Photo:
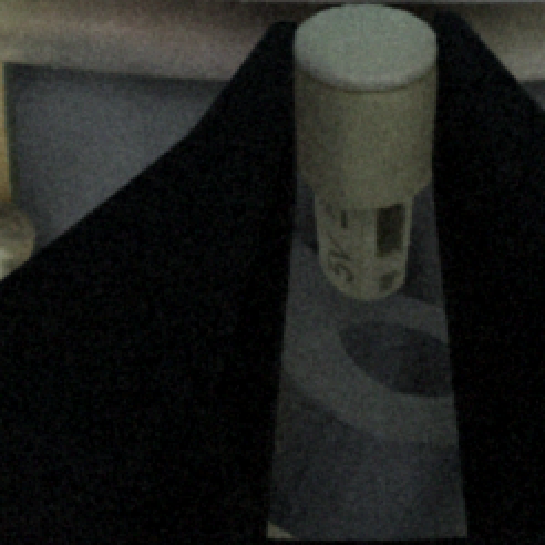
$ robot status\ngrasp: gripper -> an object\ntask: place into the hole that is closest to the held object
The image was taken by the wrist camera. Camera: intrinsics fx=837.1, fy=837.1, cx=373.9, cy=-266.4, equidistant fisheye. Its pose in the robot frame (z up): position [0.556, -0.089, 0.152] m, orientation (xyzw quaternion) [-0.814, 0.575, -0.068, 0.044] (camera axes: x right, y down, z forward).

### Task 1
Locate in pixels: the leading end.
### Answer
[361, 269]
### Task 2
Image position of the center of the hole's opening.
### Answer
[404, 357]
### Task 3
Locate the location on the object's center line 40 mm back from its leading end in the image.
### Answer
[364, 66]
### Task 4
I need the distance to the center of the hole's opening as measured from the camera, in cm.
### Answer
14.7 cm
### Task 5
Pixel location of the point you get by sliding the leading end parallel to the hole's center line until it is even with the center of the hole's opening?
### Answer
[332, 337]
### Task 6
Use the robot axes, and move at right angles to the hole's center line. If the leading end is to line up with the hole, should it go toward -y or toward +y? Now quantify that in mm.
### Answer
-y, 12.0 mm
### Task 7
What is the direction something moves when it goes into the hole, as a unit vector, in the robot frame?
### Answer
[-1.00, 0.00, 0.00]
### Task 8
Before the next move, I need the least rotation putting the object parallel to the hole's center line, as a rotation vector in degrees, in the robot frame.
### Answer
[0, 20, -19]
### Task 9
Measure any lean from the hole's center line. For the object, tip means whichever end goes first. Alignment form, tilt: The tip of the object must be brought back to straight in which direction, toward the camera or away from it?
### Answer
The tip must be brought back 25° toward the camera.
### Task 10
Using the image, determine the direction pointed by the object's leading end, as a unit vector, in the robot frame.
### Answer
[-0.89, -0.31, -0.34]
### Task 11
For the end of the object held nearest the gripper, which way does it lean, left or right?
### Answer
left
